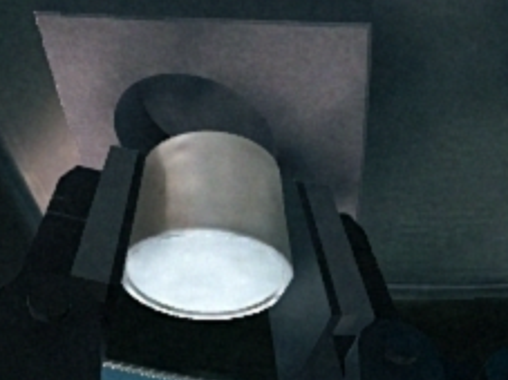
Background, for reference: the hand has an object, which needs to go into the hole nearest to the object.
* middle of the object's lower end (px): (210, 179)
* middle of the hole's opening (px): (192, 141)
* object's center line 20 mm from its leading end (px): (205, 262)
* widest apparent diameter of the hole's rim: 169 px
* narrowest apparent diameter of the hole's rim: 116 px
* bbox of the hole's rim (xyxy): [113, 73, 275, 198]
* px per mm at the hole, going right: 4.9
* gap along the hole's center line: 5.7 mm
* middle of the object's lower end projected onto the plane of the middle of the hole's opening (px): (217, 159)
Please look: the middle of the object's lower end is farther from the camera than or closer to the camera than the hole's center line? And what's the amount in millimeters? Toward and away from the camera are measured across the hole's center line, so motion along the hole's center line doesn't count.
farther, 2.2 mm
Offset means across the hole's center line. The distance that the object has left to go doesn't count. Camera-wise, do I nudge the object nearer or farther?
nearer
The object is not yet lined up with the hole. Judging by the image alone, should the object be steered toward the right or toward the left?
Toward the left
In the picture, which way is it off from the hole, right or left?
right
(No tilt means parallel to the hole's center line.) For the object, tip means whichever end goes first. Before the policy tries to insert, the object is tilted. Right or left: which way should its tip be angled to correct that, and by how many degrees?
Right, 12.6 degrees
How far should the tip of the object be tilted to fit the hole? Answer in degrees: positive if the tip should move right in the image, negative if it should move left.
+12.6°
